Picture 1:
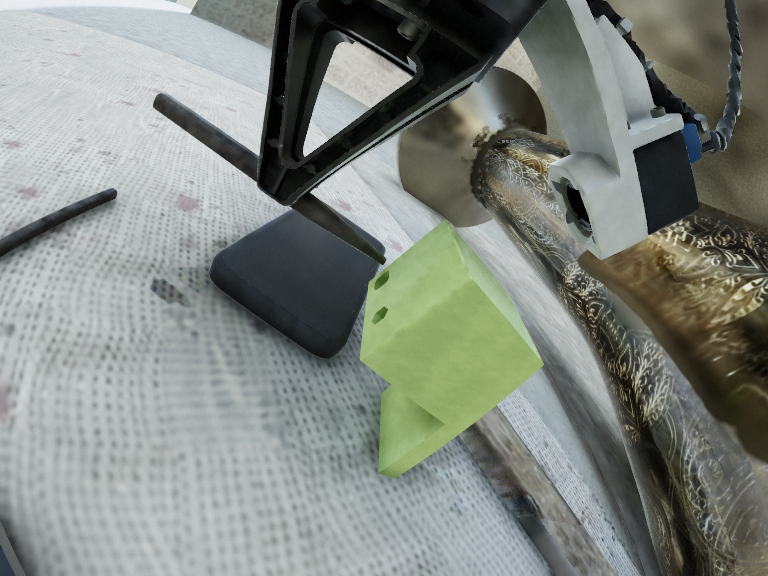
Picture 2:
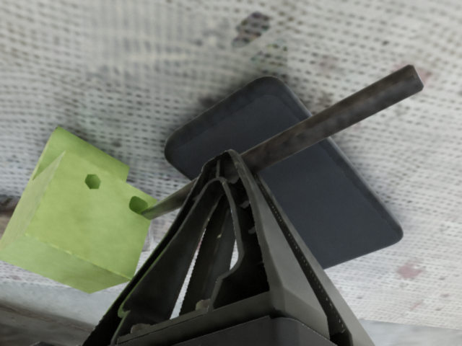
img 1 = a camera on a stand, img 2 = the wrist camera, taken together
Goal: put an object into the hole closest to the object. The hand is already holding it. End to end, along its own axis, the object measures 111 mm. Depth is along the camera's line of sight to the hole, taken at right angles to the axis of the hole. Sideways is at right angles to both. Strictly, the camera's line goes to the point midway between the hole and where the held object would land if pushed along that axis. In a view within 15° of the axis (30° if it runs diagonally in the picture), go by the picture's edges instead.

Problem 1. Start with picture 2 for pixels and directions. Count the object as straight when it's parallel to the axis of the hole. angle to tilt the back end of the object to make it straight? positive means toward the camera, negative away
+14°
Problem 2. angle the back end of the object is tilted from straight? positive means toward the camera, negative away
-14°
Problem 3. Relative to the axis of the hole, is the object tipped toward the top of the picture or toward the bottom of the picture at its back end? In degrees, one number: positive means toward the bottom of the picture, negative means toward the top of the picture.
0
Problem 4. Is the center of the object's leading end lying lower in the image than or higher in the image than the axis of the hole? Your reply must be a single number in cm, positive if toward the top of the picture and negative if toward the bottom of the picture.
-0.52
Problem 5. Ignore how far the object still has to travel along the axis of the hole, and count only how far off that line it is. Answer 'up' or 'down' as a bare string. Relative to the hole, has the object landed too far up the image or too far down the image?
down
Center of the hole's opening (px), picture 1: x=381, y=280
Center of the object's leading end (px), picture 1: x=384, y=261
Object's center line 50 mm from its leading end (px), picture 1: x=269, y=177
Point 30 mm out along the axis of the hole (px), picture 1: x=317, y=220
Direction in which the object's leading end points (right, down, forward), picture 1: [0.80, 0.58, 0.14]
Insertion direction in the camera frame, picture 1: [0.68, 0.64, 0.35]
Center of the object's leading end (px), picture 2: x=146, y=216
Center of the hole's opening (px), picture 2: x=138, y=205
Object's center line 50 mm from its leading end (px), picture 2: x=243, y=165
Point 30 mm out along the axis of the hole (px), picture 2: x=180, y=182
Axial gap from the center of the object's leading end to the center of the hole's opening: 0.34 cm
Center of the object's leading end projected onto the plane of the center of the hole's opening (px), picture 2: x=141, y=218
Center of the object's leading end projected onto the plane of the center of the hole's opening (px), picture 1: x=391, y=268
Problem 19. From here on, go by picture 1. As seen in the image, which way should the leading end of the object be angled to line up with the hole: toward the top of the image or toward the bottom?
bottom
